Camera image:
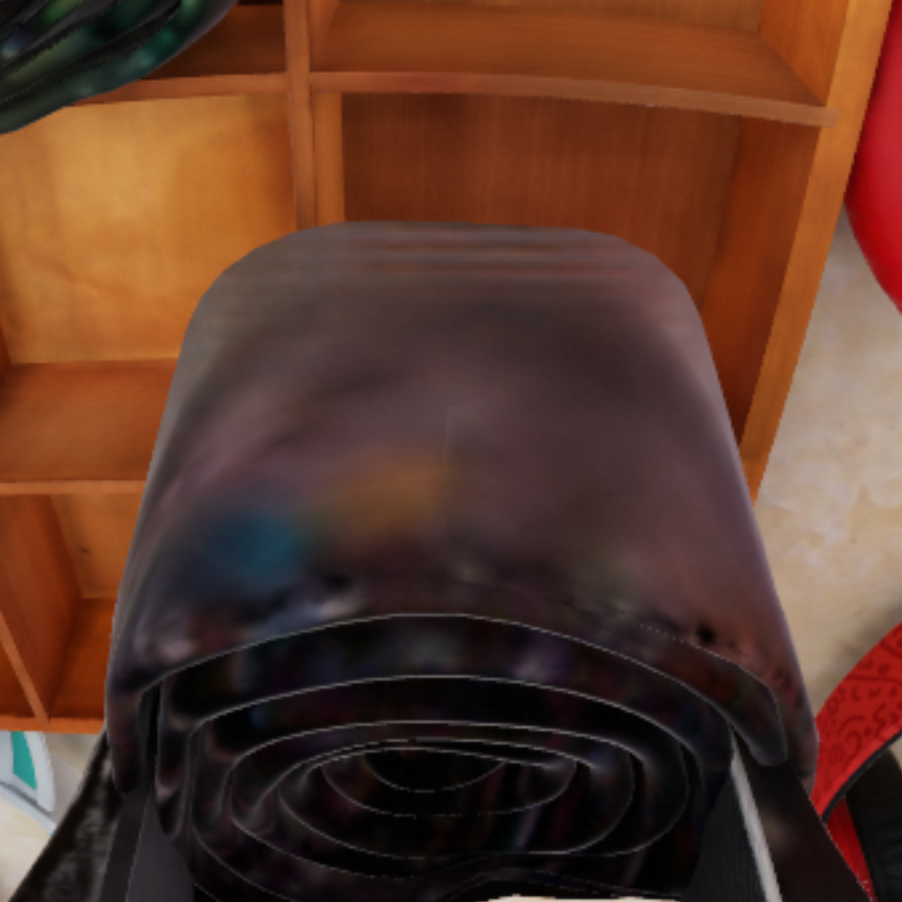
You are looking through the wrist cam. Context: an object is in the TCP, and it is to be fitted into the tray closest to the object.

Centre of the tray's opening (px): [552, 313]
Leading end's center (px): [441, 435]
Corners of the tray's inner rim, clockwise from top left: [310, 91], [823, 126], [727, 492], [329, 481]
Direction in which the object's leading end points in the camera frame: [-0.03, -0.82, 0.57]
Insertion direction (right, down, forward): [-0.03, -0.76, 0.65]
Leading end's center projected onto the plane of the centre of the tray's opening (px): [441, 349]

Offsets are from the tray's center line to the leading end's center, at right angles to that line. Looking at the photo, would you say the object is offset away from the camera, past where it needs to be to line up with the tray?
Yes

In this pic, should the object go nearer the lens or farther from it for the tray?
Nearer

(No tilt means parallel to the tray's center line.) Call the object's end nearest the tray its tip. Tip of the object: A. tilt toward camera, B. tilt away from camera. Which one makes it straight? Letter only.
B

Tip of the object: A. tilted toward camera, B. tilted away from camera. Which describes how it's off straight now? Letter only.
A
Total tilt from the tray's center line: 5 degrees
